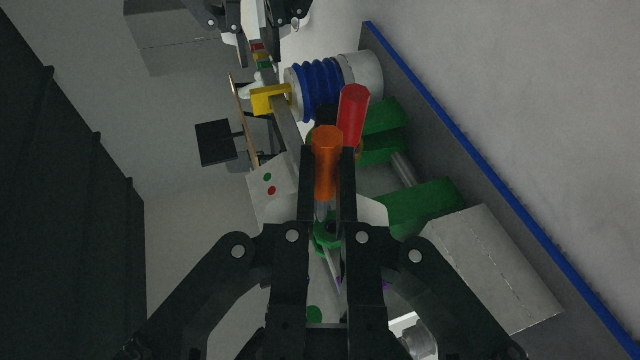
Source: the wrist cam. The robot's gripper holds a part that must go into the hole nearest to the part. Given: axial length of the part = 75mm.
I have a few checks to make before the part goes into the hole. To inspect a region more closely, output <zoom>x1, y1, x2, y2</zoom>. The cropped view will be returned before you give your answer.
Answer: <zoom>290, 180, 390, 280</zoom>
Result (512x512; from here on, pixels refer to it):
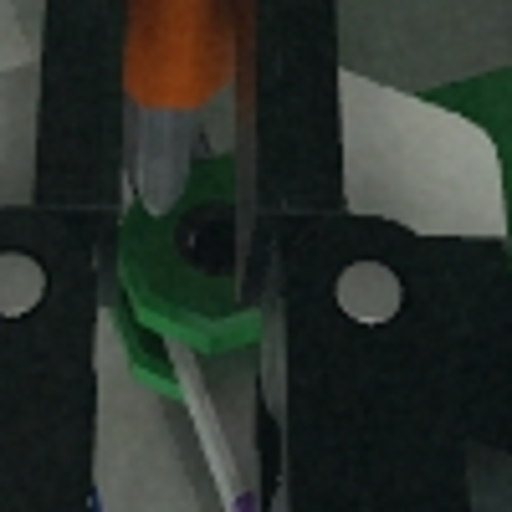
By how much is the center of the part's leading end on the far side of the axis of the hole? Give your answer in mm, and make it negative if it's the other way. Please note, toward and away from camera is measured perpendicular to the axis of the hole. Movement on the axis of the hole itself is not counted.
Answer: -3.2
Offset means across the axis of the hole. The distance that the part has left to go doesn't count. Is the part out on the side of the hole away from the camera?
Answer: No
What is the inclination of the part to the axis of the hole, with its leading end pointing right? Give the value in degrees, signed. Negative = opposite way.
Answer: +1
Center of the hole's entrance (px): [216, 238]
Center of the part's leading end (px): [158, 205]
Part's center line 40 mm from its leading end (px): [173, 16]
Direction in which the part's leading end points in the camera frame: [-0.03, 0.57, 0.82]
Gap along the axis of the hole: 12.4 mm
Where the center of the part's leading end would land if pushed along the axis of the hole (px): [153, 251]
